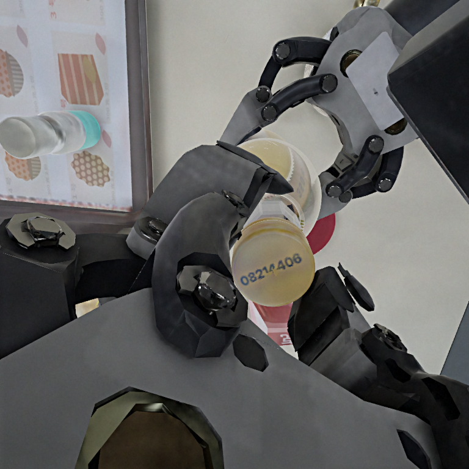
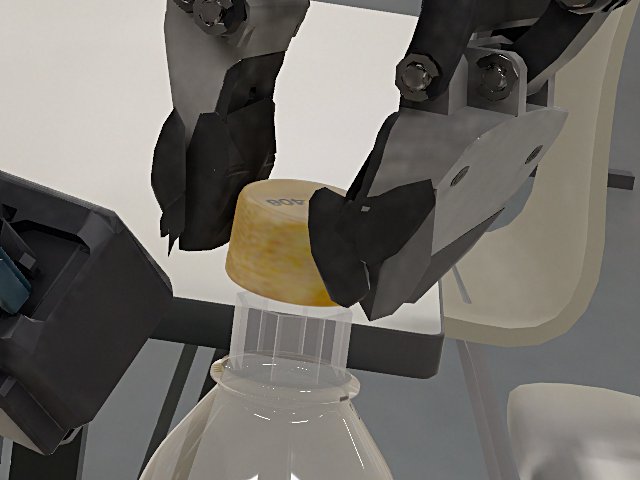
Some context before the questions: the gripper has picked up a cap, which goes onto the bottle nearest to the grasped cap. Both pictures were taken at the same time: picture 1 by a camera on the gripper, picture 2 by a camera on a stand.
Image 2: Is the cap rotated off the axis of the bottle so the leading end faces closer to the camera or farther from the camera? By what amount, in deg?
5 degrees farther

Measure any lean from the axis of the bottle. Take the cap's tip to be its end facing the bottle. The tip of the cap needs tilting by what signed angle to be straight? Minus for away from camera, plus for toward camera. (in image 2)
+5°

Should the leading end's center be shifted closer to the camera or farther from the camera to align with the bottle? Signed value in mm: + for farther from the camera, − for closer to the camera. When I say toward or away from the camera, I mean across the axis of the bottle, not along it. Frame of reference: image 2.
-5.1

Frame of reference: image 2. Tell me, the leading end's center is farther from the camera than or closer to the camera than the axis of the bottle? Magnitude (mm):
5.1 mm farther

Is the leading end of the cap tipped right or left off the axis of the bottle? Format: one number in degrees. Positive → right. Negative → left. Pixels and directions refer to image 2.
-2
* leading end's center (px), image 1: [271, 253]
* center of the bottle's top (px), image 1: [272, 238]
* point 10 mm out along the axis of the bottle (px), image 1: [274, 248]
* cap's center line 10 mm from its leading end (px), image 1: [272, 262]
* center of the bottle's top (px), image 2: [294, 302]
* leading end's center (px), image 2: [296, 280]
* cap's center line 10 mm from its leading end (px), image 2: [304, 234]
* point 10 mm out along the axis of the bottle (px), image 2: [300, 254]
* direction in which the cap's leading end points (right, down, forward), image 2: [-0.17, 0.93, 0.32]
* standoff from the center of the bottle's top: 3.2 mm
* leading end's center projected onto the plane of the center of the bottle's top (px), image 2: [294, 296]
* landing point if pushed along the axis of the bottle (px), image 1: [270, 249]
